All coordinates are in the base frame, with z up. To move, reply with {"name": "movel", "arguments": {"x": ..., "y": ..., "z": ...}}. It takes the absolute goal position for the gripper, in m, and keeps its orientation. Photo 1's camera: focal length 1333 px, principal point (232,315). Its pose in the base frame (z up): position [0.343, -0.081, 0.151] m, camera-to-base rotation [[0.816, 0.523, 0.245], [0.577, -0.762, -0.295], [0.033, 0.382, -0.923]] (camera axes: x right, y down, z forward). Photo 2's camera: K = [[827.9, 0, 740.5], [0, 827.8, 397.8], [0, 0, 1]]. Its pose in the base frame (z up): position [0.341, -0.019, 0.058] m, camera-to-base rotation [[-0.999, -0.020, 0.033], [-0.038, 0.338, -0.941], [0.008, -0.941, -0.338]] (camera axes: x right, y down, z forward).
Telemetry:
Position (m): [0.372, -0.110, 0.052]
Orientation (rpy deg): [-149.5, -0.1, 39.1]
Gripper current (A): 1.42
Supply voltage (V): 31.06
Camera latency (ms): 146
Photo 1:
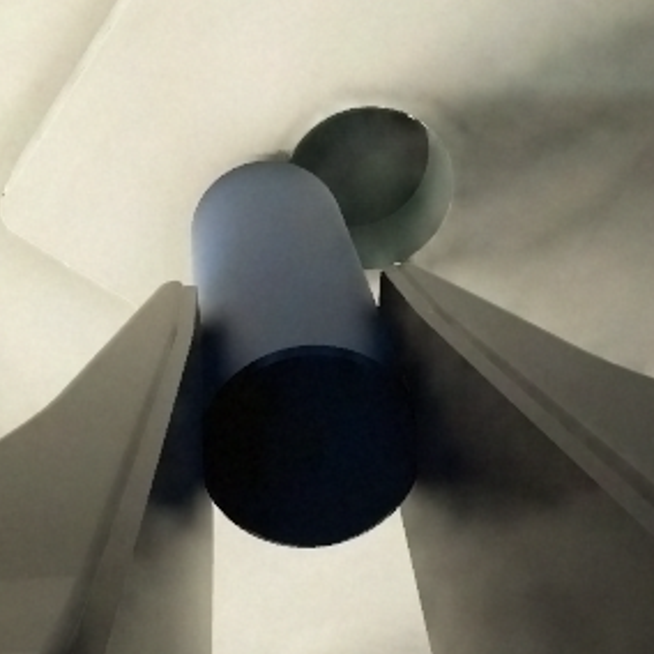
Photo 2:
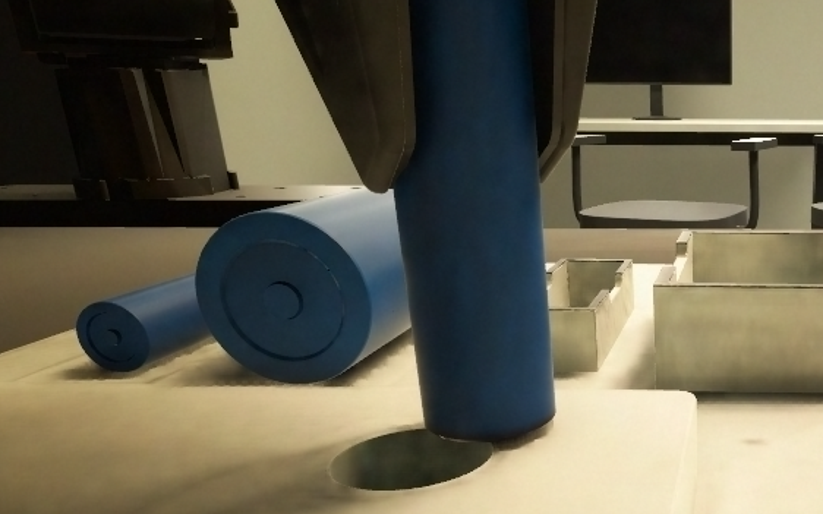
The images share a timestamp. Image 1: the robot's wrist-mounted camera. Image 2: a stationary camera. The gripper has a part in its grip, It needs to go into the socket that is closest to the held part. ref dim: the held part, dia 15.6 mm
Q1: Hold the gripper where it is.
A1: {"name": "movel", "arguments": {"x": 0.372, "y": -0.110, "z": 0.052}}

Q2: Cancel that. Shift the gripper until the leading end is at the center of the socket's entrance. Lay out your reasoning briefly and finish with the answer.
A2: Now at [0.372, -0.110, 0.052]
Move by [0.006, 0.009, -0.001]
x: 0.372 + 0.006 = 0.378
y: -0.110 + 0.009 = -0.101
z: 0.052 - 0.001 = 0.051
Final answer: {"name": "movel", "arguments": {"x": 0.378, "y": -0.101, "z": 0.051}}
